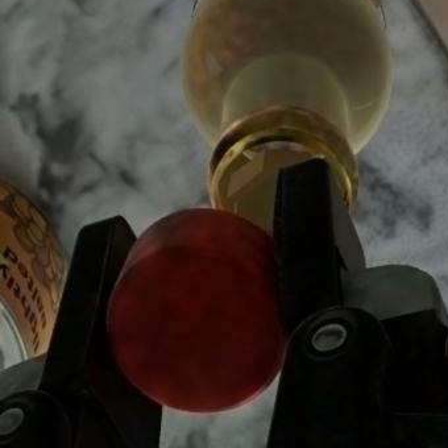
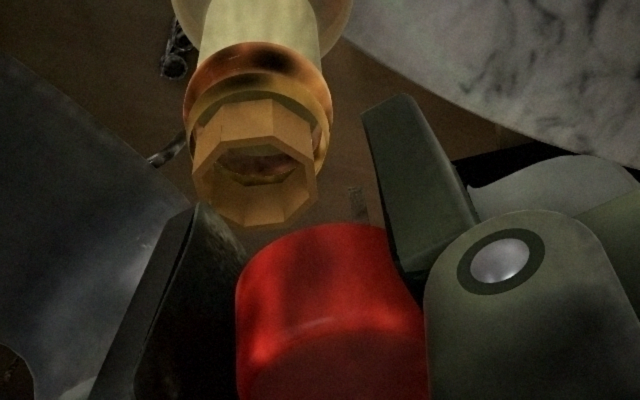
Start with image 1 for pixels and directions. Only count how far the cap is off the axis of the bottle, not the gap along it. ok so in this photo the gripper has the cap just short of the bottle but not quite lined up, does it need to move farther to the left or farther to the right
farther to the right
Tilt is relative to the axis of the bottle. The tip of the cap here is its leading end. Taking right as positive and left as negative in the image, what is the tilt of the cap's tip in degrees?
2°
